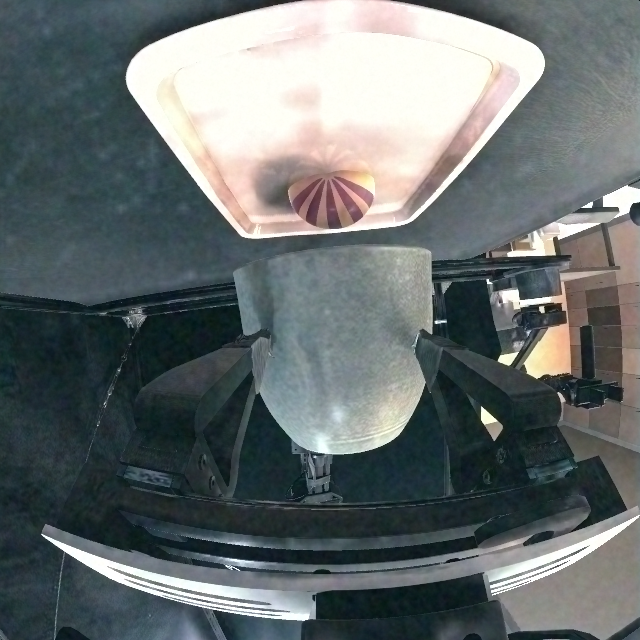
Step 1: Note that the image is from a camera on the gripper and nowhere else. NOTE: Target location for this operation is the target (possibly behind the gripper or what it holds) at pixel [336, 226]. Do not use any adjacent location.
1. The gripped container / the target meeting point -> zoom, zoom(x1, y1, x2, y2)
zoom(200, 120, 500, 420)
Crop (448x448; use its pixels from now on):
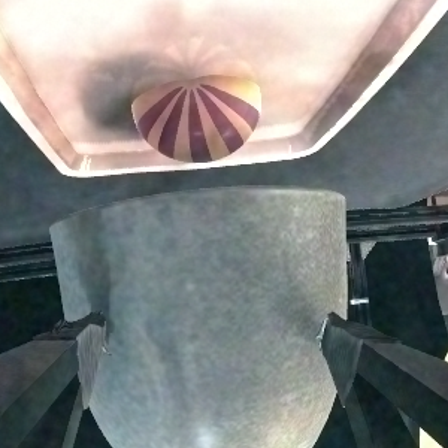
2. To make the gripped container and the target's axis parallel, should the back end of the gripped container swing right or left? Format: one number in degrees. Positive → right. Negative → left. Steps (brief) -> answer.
Leading end at [198, 211]
50 mm back along its center line: [209, 328]
If it were straight, that would be at [212, 328]
The difference has a component of 2.6 px left
At about 2.36 px/mm, that's 2.6 / 2.36 = 1.1 mm
Its back end leans asin(1.1 / 50) = 1° that way, so its leading end points right
=> +1
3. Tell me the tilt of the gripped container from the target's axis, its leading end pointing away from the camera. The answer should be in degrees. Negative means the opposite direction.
-5
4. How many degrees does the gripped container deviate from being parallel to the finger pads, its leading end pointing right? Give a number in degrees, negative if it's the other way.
-7
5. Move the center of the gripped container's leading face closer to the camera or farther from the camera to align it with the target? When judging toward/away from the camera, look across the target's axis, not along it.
closer
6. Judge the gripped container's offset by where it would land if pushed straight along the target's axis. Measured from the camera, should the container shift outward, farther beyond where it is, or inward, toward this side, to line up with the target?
Inward
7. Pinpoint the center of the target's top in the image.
[204, 159]
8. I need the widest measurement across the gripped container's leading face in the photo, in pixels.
294 px
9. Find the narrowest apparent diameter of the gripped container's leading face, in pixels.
38 px
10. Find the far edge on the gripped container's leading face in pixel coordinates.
[202, 224]
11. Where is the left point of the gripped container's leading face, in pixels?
[58, 227]
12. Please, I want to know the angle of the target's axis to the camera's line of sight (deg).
72°
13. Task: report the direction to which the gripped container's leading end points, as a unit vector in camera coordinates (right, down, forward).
[-0.09, -0.99, -0.06]
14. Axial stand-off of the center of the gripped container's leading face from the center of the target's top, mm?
21.8 mm
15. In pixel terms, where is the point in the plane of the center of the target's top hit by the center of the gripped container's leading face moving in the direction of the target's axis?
[192, 163]
